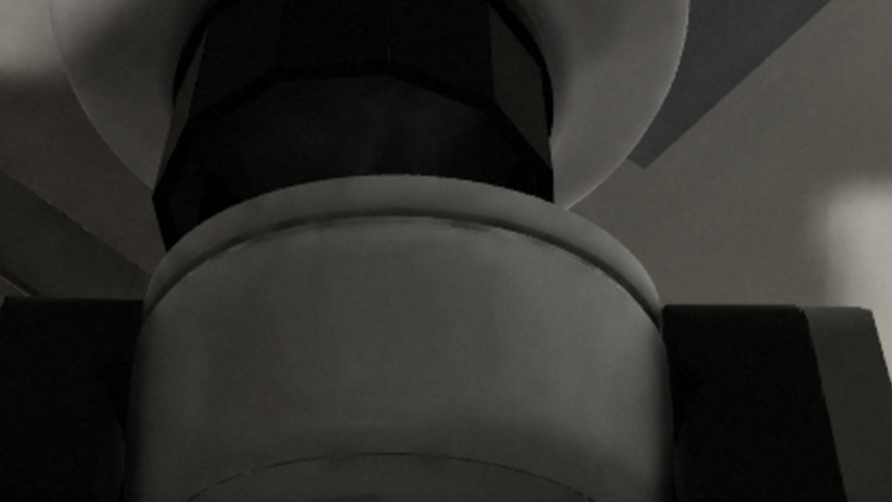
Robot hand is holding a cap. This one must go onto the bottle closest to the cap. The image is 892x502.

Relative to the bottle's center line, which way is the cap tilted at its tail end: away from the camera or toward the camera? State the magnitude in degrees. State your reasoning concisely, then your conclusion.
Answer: If it were straight, the cap would be seen about 46° from end-on
It's seen about 58° from end-on
Its tail end leans 58 - 46 = 12° away from the camera, so its leading end points toward the camera
Answer: away, 12°

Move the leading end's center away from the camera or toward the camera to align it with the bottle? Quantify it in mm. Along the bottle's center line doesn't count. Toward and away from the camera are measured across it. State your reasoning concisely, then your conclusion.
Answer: Leading end at (402, 329), bottle at (357, 226)
Gap along the axis ≈ 11.3 mm
Pushed straight on, it lands at (404, 232)
Its miss has a component of 4.5 px away from the camera
Scale that way ≈ 8.85 px/mm
Offset = 4.5 / 8.85 = 0.5 mm
Answer: toward, 0.5 mm
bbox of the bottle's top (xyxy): [157, 63, 554, 363]
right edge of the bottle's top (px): (559, 234)
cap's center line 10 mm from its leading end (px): (399, 445)
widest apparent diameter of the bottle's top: 397 px
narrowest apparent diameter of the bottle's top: 299 px
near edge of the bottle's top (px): (361, 58)
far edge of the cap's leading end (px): (395, 448)
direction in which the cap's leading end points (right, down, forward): [0.02, -0.76, 0.65]
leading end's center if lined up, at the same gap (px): (351, 322)
